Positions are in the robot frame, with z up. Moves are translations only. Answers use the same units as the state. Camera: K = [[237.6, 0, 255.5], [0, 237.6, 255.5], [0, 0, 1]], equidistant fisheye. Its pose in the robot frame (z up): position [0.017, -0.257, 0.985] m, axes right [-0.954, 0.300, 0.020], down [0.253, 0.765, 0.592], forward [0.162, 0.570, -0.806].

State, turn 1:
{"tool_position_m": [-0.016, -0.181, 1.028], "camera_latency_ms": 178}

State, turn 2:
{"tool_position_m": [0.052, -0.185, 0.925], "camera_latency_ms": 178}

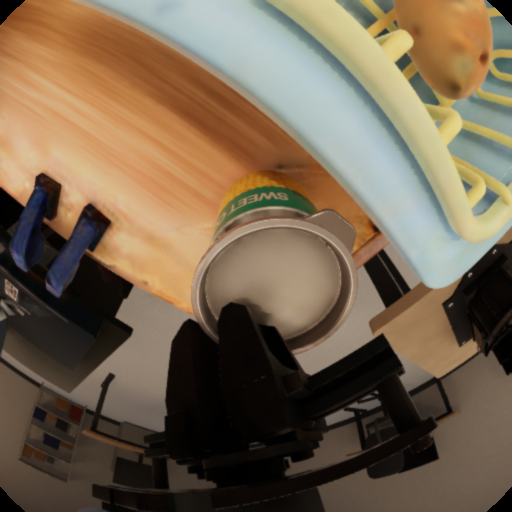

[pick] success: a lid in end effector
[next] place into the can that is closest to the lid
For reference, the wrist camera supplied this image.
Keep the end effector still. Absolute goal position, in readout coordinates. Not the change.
[0.052, -0.185, 0.925]
